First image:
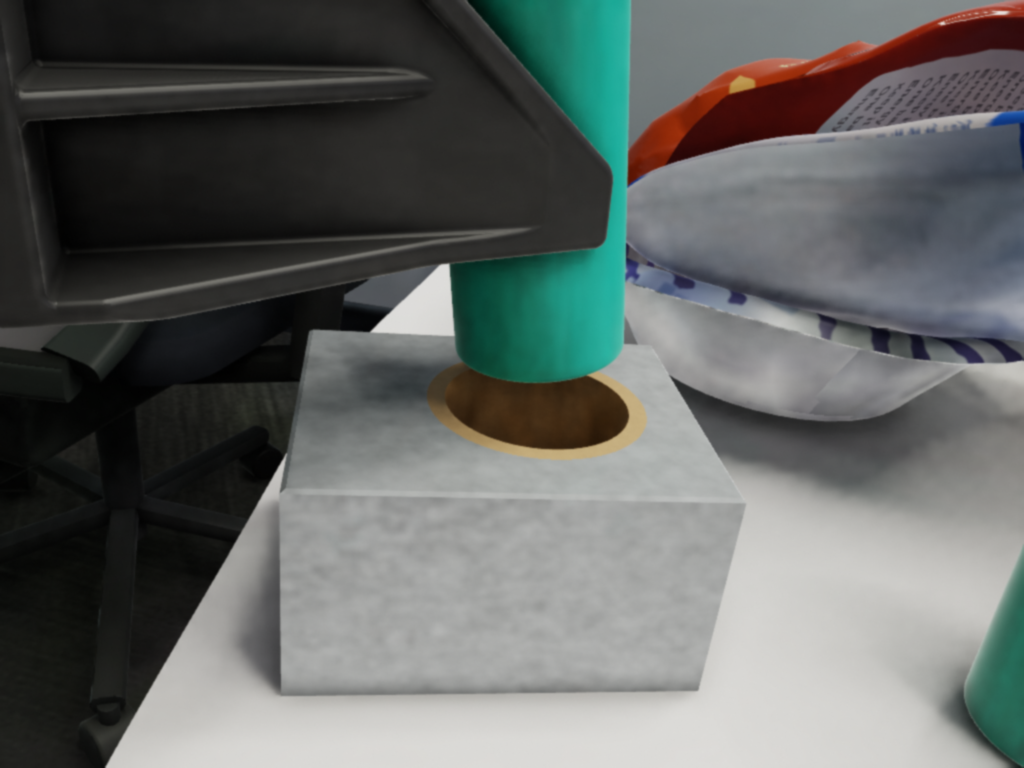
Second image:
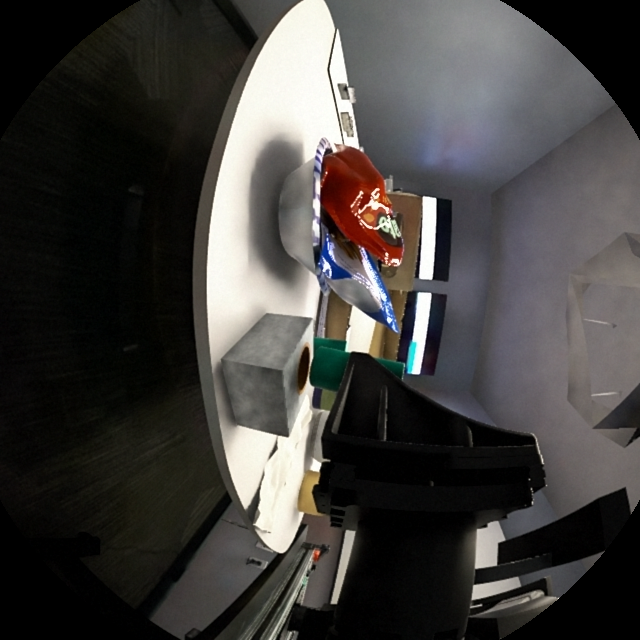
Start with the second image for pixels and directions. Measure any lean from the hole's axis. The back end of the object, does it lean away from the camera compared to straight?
No
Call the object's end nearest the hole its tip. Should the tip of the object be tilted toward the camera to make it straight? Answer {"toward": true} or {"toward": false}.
{"toward": true}
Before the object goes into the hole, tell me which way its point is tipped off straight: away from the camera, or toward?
Away
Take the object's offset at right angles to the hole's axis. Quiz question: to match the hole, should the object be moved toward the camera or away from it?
Away from it
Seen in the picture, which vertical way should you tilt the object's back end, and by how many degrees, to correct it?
Up, 5.4°
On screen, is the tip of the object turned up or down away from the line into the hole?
up
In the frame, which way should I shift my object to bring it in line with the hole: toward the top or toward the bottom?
bottom
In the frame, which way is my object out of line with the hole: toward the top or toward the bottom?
top
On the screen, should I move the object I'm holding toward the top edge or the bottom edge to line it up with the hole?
bottom
